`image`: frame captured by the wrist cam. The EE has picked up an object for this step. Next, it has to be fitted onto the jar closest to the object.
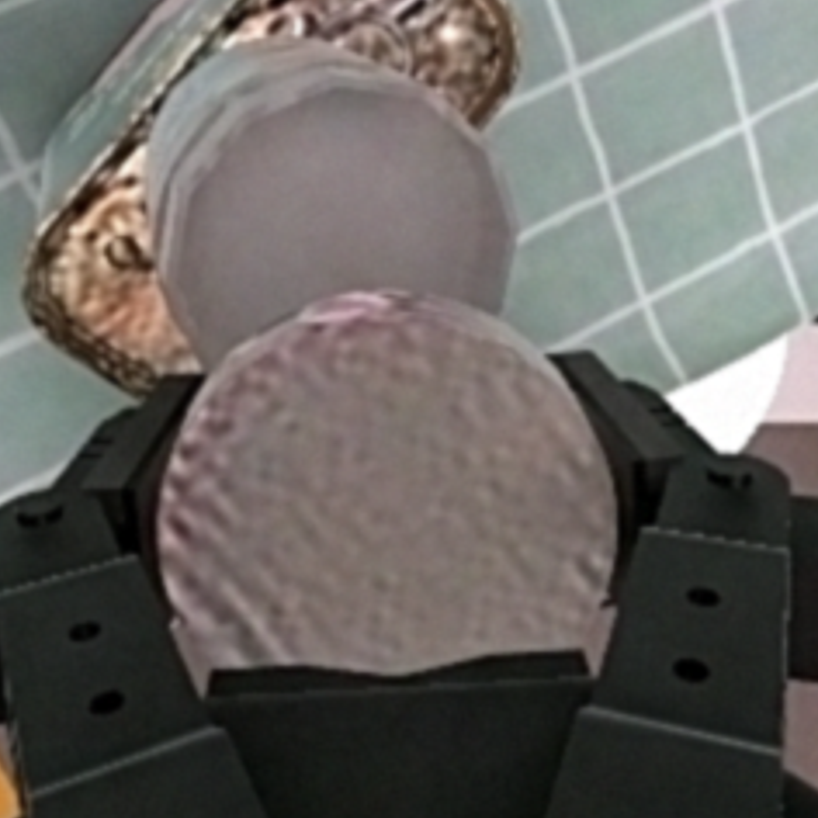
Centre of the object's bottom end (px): [384, 493]
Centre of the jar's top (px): [349, 256]
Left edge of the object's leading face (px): [171, 499]
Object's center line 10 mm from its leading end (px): [387, 536]
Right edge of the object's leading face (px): [597, 488]
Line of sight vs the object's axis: 29 deg
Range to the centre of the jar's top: 13.7 cm
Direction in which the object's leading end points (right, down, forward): [-0.01, -0.18, 0.98]
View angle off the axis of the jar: 25 deg
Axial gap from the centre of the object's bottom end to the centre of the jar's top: 13.1 mm
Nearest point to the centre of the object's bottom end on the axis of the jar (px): [378, 291]
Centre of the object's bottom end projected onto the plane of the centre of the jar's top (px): [357, 442]
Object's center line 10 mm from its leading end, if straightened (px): [409, 539]
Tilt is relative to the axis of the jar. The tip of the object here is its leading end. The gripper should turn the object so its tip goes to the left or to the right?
So the tip goes to the left.
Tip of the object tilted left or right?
Right
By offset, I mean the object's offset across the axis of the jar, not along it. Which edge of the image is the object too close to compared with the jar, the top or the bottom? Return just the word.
bottom
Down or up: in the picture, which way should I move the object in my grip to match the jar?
up
